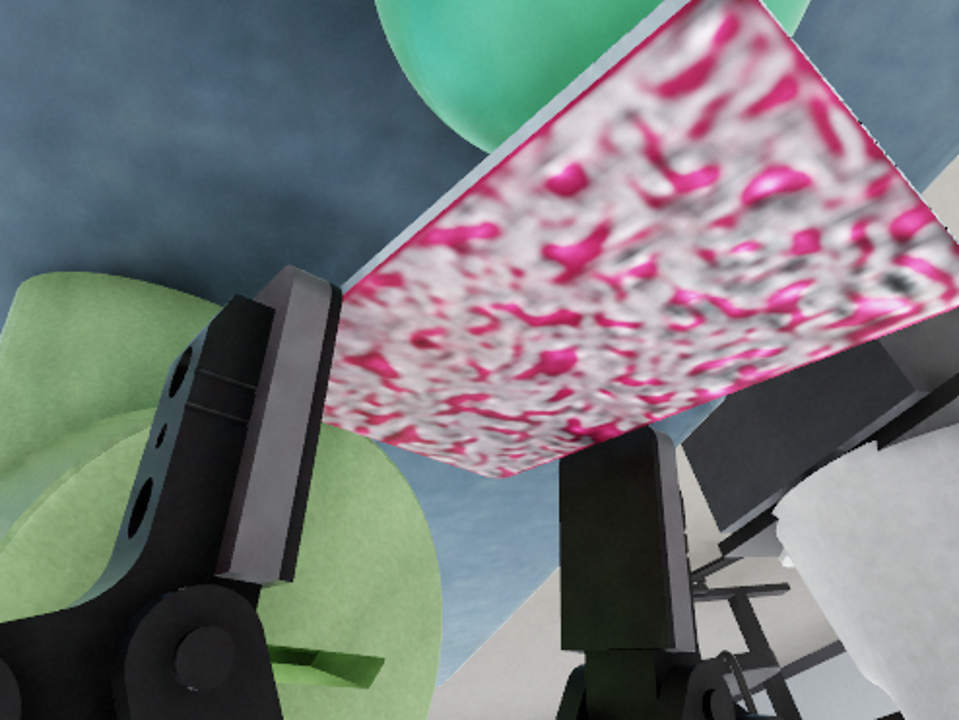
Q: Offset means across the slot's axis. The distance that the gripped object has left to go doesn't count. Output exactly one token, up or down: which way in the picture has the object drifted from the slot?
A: up
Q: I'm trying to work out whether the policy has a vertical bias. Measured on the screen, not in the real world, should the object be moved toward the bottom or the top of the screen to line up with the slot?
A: Bottom
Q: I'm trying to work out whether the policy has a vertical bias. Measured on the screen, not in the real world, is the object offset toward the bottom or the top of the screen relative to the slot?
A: Top
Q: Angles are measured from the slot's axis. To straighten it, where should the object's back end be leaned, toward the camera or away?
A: It should be leaned away from the camera.
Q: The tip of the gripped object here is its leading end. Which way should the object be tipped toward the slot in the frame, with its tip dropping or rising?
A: rising
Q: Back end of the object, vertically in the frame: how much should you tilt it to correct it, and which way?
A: 14.7°, down
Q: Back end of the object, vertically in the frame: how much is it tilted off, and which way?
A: 14.7°, up
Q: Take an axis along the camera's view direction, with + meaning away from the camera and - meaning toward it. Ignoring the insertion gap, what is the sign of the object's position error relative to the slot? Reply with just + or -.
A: +
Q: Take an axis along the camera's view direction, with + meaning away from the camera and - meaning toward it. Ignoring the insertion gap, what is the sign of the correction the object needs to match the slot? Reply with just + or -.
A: -
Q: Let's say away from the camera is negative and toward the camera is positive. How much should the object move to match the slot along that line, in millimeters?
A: +3.6 mm
